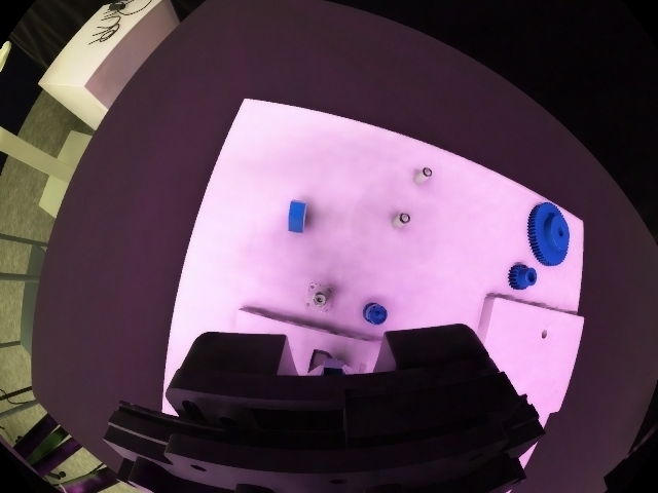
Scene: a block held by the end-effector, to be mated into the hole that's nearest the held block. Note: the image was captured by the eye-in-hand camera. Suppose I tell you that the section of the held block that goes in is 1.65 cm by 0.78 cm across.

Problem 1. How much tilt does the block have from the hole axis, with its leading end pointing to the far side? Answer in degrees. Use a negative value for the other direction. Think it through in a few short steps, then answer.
If it were straight, the block would be seen about 21° from end-on
It's seen about 20° from end-on
Its back end leans 21 - 20 = 1° to the near side, so its leading end points to the far side
=> 1
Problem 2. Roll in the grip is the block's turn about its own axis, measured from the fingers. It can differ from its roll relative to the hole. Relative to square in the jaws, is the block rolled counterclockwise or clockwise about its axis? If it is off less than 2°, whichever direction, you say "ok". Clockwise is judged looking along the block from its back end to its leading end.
clockwise
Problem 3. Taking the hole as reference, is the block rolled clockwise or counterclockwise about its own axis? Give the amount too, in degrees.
9° counterclockwise
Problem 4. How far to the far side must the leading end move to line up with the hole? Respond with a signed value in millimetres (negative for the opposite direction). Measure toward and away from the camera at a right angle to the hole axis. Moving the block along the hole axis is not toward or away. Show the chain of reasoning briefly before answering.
Leading end at (332, 369), hole at (320, 366)
Gap along the axis ≈ 1.5 mm
Pushed straight in, it lands at (331, 369)
Its miss has a component of 4.4 px to the far side
Scale that way ≈ 1.37 px/mm
Offset = 4.4 / 1.37 = 3.2 mm
=> -3.2
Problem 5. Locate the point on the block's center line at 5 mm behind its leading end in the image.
(332, 372)
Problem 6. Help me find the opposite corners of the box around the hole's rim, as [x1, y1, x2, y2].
[310, 353, 329, 378]
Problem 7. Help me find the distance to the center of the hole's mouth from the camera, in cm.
18.1 cm
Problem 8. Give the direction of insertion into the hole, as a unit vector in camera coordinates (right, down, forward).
[-0.08, 0.12, 0.99]
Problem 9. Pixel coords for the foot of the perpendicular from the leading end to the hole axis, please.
(320, 367)
